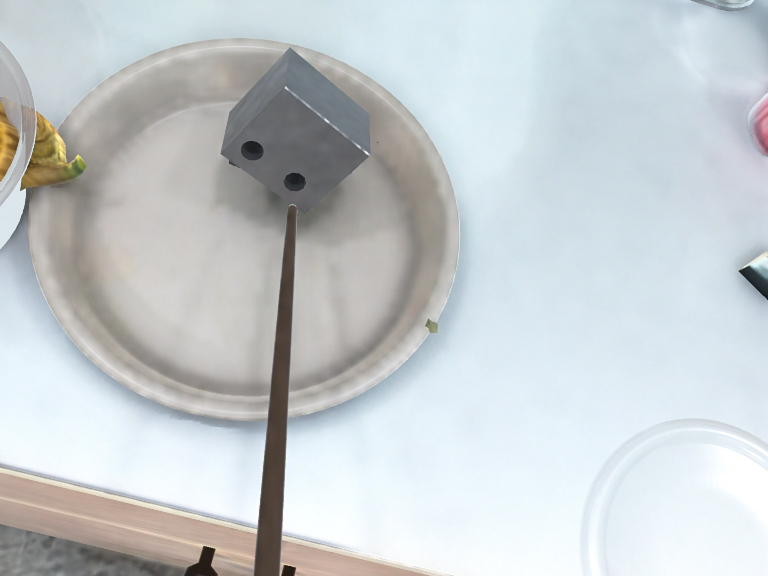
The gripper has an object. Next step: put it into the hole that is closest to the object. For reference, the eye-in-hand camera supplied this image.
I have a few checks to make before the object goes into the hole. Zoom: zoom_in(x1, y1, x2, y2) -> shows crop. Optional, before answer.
zoom_in(240, 170, 350, 280)
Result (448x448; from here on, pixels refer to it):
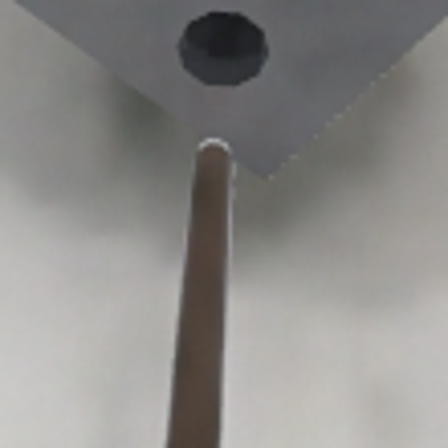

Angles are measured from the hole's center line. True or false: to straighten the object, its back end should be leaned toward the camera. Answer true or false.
true

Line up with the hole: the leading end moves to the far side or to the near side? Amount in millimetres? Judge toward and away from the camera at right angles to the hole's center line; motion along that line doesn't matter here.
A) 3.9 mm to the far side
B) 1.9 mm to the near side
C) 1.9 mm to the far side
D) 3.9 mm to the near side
C

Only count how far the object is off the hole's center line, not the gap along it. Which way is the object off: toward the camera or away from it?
Toward the camera, 1.9 mm.

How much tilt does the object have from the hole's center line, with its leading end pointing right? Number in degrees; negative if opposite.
-0.5

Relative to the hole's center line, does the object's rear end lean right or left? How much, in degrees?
0.5° right
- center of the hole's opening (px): (223, 49)
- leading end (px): (214, 150)
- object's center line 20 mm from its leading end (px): (204, 282)
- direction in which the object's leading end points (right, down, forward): [-0.04, -0.71, 0.71]
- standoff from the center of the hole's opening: 20.7 mm
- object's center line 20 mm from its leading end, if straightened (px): (203, 273)
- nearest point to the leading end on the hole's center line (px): (213, 165)
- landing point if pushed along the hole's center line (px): (223, 34)
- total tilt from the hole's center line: 3.2°
